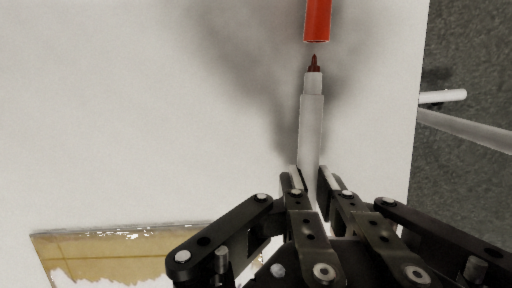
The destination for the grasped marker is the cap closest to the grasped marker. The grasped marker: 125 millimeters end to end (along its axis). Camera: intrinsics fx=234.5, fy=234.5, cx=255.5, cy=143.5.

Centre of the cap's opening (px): [316, 41]
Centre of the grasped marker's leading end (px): [314, 53]
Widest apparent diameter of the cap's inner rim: 20 px
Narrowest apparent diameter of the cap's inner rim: 2 px
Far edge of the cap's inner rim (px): [315, 42]
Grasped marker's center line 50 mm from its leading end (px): [310, 131]
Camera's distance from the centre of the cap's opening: 16.6 cm
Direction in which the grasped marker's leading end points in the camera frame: [0.02, -0.99, -0.17]

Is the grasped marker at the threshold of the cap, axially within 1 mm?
No
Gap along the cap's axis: 7.0 mm
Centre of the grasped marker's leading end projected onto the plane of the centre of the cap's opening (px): [315, 41]
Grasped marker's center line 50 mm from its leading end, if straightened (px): [308, 129]

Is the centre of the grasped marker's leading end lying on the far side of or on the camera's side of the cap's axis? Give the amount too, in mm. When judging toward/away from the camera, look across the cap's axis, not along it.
Hard to tell from this view: somewhere between 8.0 mm to the camera's side and 17.0 mm to the far side. I'd look again from closer, or from another side.

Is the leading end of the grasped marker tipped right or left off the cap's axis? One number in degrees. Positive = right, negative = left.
-1

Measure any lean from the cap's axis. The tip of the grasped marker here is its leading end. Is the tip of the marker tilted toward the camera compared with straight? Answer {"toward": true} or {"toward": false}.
{"toward": false}

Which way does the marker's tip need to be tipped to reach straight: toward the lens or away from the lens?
Toward the lens, by 8°.
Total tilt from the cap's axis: 8 degrees
